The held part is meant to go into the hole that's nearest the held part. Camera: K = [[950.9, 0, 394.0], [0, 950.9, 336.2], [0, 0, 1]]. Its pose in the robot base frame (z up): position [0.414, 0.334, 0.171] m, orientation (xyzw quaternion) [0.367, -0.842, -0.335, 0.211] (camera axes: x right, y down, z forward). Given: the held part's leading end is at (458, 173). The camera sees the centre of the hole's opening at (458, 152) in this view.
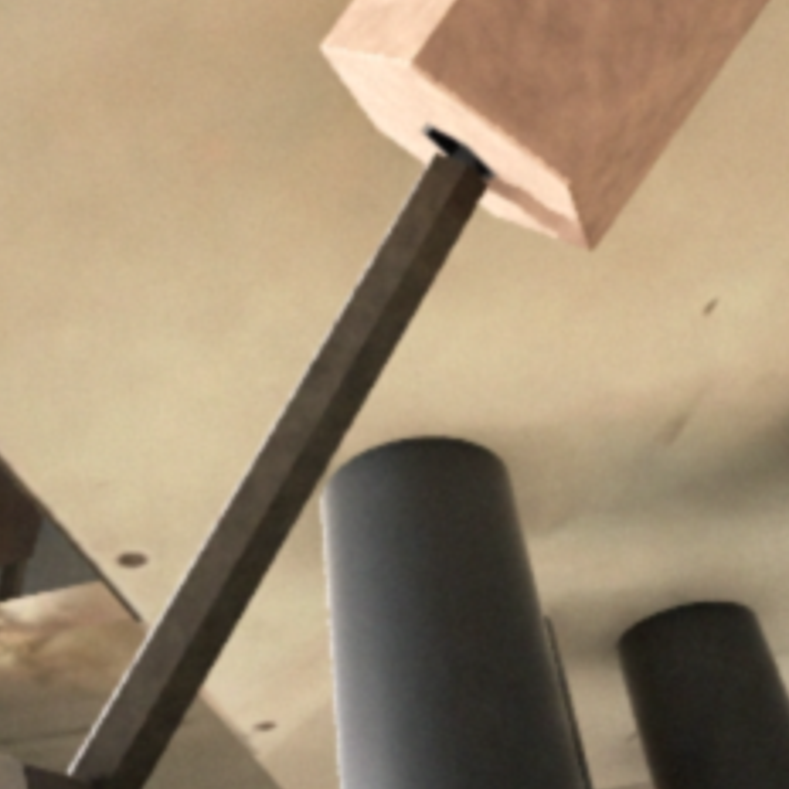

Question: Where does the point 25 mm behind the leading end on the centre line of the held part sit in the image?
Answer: (372, 320)
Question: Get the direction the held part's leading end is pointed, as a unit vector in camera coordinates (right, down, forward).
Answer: [0.49, -0.85, 0.18]
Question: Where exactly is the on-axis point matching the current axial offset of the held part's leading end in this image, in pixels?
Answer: (450, 163)
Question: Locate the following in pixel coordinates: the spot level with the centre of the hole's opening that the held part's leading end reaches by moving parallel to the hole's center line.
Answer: (465, 162)
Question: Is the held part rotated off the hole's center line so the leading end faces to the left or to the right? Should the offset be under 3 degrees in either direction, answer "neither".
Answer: Left
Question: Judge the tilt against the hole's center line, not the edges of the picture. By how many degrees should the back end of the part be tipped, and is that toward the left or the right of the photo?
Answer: 5°, toward the left.
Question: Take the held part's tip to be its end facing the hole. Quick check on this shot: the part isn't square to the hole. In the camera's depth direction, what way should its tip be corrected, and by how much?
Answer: Toward the camera, 9°
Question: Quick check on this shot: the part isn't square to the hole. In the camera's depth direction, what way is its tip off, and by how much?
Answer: Away from the camera, 9°
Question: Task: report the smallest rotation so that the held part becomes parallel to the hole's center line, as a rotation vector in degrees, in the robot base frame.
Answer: [-10, -1, 1]
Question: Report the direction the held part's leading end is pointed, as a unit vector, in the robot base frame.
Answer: [-0.02, -0.73, -0.69]
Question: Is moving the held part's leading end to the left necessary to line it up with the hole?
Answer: Yes
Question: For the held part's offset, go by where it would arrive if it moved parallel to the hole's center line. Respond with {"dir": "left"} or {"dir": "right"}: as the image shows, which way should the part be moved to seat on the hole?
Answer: {"dir": "left"}
